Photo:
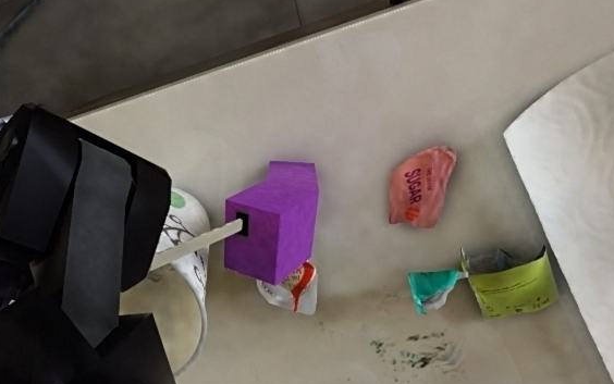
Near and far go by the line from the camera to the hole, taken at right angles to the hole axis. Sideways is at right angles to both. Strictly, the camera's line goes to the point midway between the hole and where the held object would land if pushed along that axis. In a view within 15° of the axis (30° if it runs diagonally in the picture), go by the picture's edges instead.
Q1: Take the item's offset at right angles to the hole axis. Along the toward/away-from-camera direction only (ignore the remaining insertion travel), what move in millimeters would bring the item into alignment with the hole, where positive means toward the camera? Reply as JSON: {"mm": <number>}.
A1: {"mm": -5}
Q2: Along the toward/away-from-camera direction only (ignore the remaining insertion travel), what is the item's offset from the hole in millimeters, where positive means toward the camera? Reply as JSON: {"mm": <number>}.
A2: {"mm": 5}
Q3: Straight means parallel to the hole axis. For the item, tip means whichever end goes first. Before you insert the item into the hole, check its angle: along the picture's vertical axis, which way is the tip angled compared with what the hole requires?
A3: Down
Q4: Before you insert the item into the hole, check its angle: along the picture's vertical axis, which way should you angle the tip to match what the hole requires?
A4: Up
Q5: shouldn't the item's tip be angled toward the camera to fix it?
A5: yes
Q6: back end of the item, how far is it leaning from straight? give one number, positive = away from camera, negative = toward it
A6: -2°
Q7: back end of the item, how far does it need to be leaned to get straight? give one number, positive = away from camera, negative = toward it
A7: +2°
